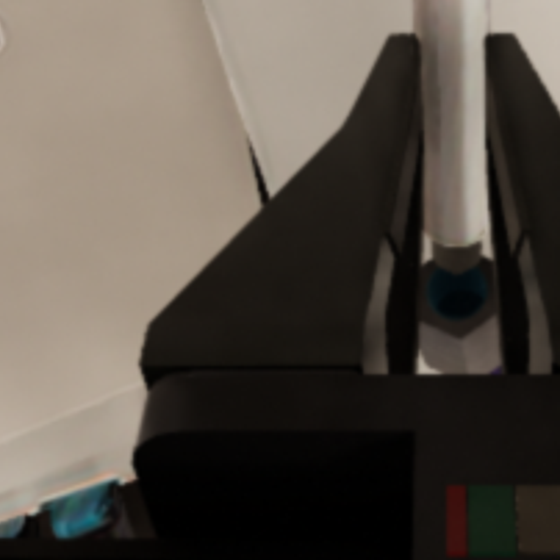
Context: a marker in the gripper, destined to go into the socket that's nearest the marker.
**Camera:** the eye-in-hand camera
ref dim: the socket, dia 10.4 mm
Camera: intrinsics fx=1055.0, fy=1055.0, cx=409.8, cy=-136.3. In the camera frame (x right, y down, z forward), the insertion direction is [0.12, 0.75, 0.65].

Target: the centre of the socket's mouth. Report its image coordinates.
(457, 289)
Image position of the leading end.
(457, 272)
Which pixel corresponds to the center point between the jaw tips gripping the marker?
(453, 62)
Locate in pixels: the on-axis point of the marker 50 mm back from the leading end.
(452, 54)
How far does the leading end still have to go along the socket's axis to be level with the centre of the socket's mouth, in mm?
0.6 mm
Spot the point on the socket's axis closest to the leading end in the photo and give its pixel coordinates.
(456, 288)
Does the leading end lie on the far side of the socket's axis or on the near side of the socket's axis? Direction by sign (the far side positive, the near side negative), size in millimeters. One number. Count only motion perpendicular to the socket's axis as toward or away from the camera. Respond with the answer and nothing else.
3.0
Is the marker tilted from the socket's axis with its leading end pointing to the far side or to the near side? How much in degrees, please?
near side, 13.1°
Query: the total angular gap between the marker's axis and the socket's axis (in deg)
14.7°
